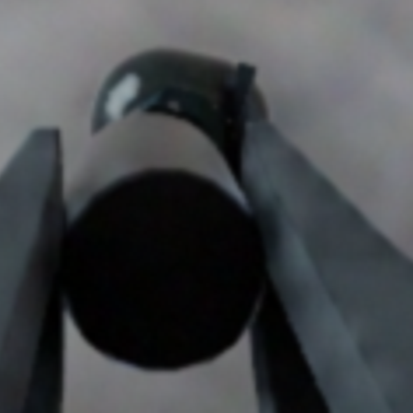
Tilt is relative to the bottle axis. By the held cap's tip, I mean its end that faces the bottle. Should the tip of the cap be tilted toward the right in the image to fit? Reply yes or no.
yes

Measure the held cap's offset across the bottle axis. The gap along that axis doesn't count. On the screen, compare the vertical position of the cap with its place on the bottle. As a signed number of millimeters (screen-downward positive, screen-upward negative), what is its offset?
+3 mm

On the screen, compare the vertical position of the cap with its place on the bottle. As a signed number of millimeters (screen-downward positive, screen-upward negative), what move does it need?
-3 mm

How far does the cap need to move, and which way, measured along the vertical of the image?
3 mm toward the top

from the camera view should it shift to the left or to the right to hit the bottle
to the right

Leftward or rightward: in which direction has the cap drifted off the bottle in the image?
Leftward

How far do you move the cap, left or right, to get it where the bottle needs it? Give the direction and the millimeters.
1 mm right
